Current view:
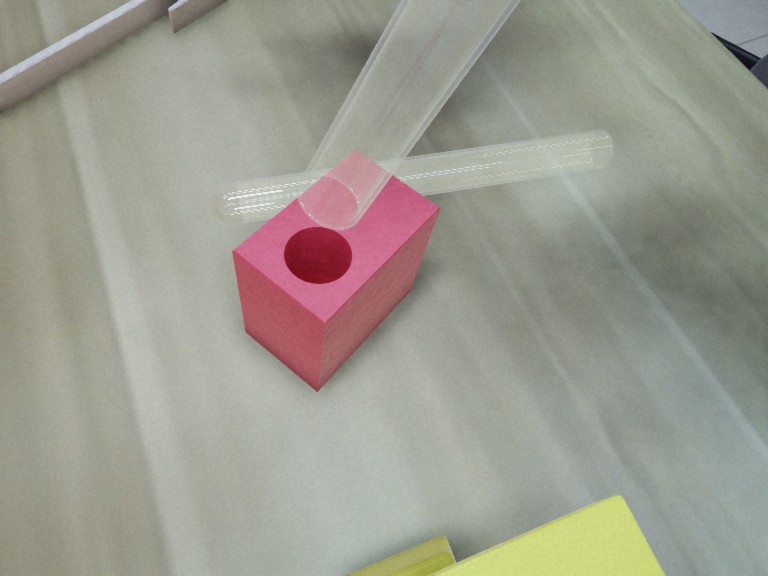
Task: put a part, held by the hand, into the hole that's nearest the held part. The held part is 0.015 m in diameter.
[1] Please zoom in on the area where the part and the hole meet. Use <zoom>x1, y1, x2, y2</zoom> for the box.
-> <zoom>80, 0, 510, 430</zoom>
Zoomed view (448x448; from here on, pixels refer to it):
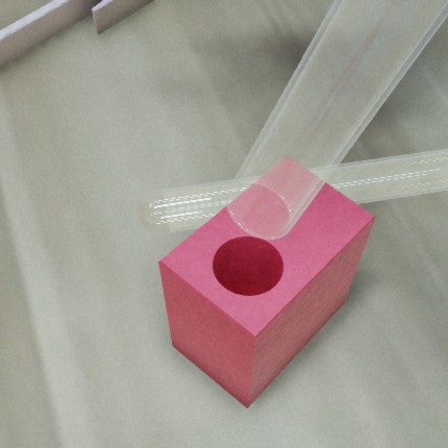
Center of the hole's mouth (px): [248, 265]
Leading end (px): [259, 209]
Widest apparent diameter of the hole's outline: 71 px
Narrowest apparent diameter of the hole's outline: 59 px
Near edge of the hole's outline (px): [245, 295]
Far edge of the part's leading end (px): [261, 182]
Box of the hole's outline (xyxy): [212, 236, 283, 295]
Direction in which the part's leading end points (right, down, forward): [-0.45, 0.48, 0.75]
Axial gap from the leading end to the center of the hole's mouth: 18 mm
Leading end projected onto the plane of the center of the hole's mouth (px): [255, 259]
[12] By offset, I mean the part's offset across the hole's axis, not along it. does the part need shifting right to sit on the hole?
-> no
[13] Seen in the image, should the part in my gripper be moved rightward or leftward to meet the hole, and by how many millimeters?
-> Leftward, 2 mm
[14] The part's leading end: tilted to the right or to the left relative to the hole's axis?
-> Left
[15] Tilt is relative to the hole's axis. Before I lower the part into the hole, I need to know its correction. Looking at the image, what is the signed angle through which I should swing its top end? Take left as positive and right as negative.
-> 19°
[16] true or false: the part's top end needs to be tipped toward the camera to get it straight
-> true
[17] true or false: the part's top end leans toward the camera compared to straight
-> false
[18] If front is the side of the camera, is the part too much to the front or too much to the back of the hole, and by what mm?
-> Too much to the back, 2 mm.
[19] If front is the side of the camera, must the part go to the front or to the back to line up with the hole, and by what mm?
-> To the front, 2 mm.
